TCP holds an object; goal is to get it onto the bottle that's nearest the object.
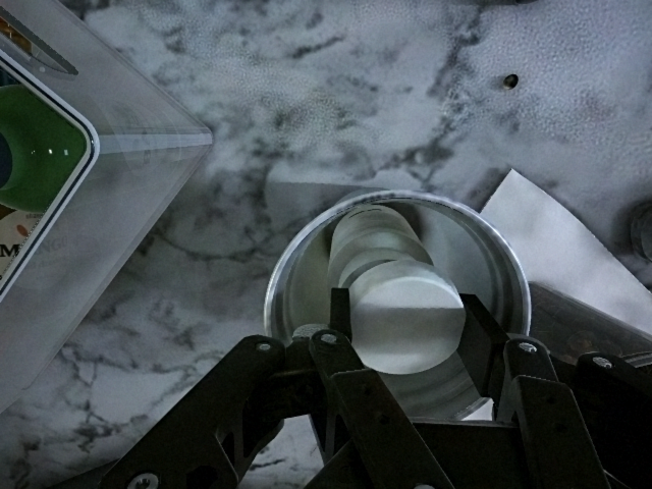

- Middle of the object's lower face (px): (400, 309)
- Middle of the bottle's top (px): (385, 305)
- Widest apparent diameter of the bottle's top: 98 px
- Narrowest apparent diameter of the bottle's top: 89 px
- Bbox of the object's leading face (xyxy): [342, 259, 458, 353]
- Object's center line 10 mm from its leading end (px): (404, 325)
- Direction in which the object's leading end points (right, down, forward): [0.01, -0.46, 0.89]
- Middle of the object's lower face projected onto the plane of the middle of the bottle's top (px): (398, 303)
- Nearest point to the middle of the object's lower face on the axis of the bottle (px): (386, 311)
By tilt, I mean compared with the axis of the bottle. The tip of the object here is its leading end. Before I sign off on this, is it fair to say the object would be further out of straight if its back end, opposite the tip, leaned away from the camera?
Yes
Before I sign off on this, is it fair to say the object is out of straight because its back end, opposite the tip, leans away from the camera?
Yes
